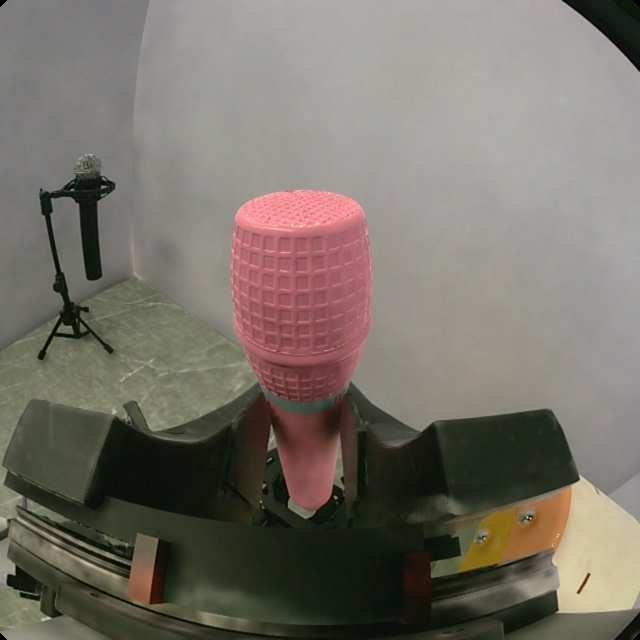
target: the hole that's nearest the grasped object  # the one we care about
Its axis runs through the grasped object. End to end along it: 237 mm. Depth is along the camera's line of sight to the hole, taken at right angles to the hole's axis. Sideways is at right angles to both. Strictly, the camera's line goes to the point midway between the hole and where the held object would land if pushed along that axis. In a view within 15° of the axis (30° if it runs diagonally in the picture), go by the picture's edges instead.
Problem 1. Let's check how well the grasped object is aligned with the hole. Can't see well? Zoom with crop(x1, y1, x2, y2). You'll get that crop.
crop(250, 450, 350, 550)
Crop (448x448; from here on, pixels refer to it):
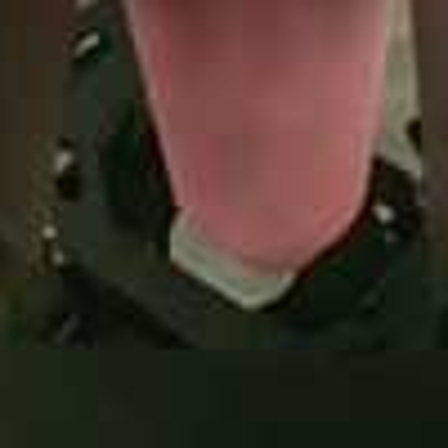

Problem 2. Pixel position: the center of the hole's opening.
[237, 243]

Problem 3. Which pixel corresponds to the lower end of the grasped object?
[273, 237]

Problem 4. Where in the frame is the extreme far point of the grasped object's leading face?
[294, 201]

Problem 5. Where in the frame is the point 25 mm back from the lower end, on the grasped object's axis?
[270, 195]

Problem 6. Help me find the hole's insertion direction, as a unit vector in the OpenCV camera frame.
[-0.22, 0.77, 0.61]

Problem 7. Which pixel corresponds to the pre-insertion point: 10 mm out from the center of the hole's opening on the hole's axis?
[245, 229]

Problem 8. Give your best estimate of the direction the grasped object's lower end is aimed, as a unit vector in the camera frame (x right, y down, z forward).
[-0.01, 0.78, 0.63]

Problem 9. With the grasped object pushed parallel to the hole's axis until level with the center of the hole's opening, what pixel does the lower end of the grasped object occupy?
[247, 273]

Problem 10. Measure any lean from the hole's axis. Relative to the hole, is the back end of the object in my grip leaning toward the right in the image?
No

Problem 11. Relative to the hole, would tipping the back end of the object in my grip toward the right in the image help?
Yes

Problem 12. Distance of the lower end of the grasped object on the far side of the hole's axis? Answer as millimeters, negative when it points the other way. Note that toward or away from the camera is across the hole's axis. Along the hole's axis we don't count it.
-4.8

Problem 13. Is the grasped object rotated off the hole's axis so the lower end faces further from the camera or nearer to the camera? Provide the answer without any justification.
Further
